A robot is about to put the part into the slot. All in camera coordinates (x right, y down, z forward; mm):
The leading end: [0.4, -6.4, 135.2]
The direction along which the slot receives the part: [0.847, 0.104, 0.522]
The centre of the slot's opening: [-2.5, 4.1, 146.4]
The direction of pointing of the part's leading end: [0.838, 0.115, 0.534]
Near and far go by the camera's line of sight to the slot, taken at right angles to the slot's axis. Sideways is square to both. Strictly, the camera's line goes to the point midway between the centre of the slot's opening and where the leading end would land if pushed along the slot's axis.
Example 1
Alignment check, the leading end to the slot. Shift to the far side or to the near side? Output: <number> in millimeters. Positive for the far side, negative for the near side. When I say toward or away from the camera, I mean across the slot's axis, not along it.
+10.3
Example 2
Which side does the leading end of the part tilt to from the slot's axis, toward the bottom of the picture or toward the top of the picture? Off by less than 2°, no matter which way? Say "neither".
neither
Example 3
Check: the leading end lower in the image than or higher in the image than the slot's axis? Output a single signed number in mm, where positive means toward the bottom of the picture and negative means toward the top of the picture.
-10.9
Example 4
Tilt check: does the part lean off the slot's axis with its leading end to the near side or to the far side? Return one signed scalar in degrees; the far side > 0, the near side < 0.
+0.8
